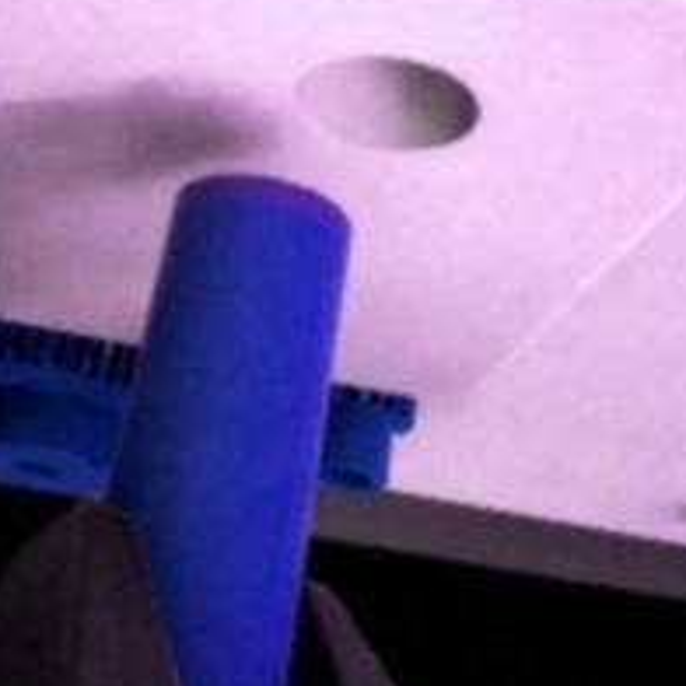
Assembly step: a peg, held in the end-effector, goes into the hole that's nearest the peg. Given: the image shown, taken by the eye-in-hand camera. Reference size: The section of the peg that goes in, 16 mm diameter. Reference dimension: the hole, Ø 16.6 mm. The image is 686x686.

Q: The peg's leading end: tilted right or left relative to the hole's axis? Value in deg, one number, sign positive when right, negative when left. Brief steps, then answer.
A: Leading end at (264, 213)
30 mm back along its center line: (194, 569)
If it were straight, that would be at (207, 571)
The difference has a component of 13.3 px left
At about 13.18 px/mm, that's 13.3 / 13.18 = 1.0 mm
Its tail end leans asin(1.0 / 30) = 2° that way, so its leading end points right
So: +2

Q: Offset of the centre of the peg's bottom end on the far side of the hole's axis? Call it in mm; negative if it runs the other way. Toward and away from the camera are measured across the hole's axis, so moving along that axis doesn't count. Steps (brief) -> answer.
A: Leading end at (264, 213), hole at (385, 108)
Gap along the axis ≈ 10.9 mm
Pushed straight in, it lands at (281, 107)
Its miss has a component of 13.0 px farther from the camera
Scale that way ≈ 5.42 px/mm
Offset = 13.0 / 5.42 = 2.4 mm
So: +2.4

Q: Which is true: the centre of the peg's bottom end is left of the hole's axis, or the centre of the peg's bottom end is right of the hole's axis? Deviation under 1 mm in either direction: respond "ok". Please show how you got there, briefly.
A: Leading end at (264, 213), hole at (385, 108)
Gap along the axis ≈ 10.9 mm
Pushed straight in, it lands at (281, 107)
Its miss has a component of 103.2 px left
Scale that way ≈ 10.89 px/mm
Offset = 103.2 / 10.89 = 9.5 mm
So: Left

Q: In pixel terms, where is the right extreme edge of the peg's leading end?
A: (353, 228)

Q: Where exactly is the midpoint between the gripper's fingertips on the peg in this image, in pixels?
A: (196, 566)

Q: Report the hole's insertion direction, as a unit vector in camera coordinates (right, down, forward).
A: [0.14, -0.84, 0.52]

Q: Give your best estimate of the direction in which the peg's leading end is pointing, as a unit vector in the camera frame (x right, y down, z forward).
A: [0.18, -0.84, 0.52]

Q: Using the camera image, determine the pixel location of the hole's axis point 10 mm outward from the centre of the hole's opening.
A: (374, 207)

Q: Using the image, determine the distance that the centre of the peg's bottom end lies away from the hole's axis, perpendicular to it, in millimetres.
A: 9.8
